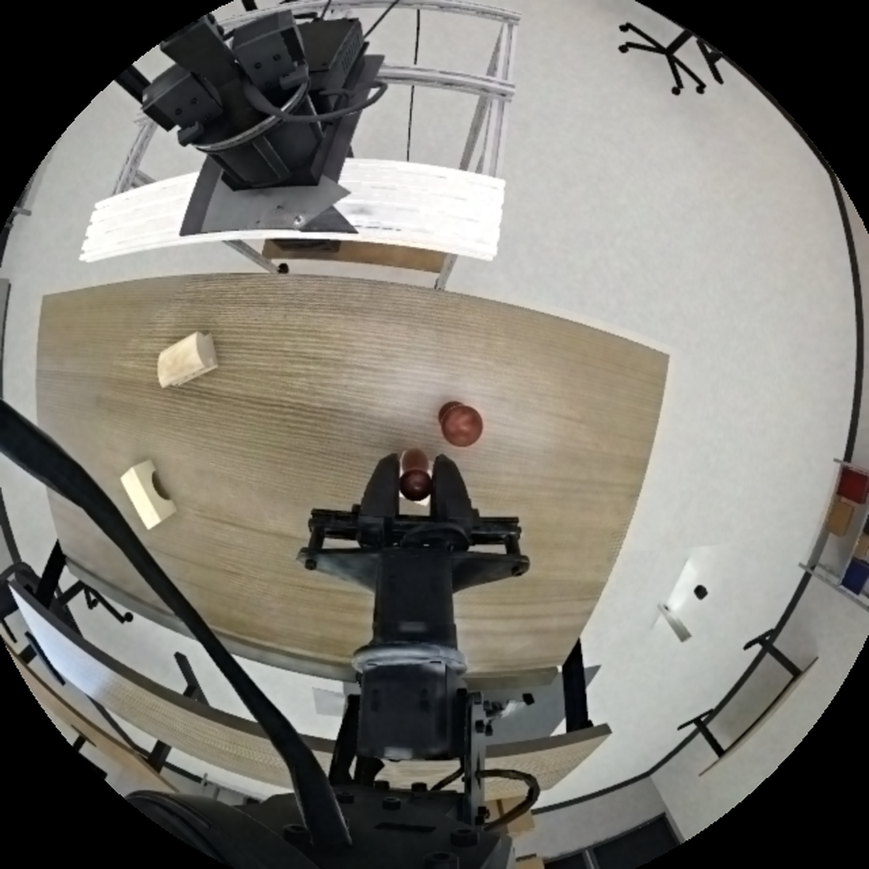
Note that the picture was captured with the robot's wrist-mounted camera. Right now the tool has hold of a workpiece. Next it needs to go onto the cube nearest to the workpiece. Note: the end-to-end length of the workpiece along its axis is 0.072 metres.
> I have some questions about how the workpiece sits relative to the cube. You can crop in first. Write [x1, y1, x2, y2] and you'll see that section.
[330, 360, 490, 520]
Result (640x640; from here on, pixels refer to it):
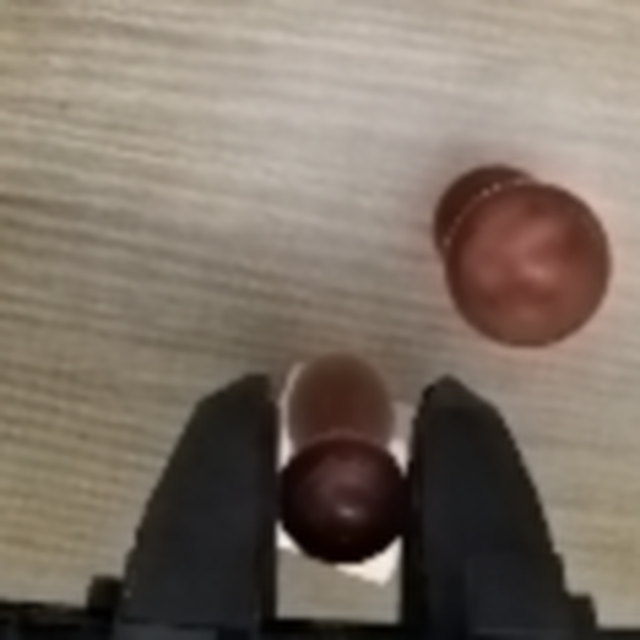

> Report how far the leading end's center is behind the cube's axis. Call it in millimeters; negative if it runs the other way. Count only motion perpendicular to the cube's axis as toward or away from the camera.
-20.2

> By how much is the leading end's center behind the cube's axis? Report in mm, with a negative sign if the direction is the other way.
-20.2

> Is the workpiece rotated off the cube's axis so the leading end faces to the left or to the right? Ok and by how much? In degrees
0°
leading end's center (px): (339, 394)
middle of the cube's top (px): (342, 496)
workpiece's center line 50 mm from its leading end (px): (341, 470)
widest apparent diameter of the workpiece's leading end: 94 px
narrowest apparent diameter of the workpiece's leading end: 90 px
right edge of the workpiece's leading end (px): (386, 392)
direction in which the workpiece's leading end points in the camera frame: [-0.06, -0.15, 0.99]

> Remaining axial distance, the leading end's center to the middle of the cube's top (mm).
Can't tell exactly from this far: about 0 to 12 mm. A closer look would help.
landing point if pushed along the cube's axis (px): (339, 392)
